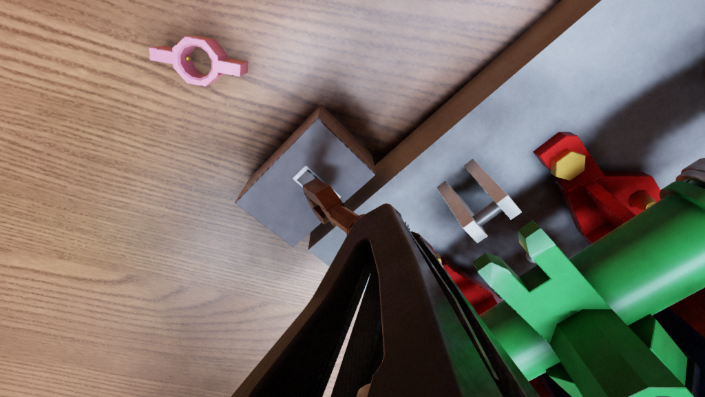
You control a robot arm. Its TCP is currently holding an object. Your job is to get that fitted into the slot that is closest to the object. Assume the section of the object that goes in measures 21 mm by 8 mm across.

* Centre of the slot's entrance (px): (317,187)
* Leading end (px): (314,197)
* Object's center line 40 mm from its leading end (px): (345,219)
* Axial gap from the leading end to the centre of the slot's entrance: 10 mm
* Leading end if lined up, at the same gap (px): (315,196)
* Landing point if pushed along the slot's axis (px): (315,188)
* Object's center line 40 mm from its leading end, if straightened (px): (307,241)
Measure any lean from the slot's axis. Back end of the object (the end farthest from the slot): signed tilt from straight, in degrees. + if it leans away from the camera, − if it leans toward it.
-17°
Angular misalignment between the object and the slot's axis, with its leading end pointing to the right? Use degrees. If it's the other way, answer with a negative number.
-21
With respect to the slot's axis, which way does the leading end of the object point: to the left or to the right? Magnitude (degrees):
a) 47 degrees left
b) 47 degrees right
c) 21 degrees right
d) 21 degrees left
d
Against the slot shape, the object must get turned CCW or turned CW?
CCW
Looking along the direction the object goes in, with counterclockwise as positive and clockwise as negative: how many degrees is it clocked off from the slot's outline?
-24°
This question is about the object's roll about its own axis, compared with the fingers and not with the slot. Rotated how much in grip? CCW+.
-24°
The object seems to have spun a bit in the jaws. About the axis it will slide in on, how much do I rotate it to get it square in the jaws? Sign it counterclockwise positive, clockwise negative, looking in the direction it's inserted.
24°
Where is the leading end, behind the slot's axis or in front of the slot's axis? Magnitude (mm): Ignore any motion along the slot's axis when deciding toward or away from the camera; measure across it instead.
Behind, 1 mm
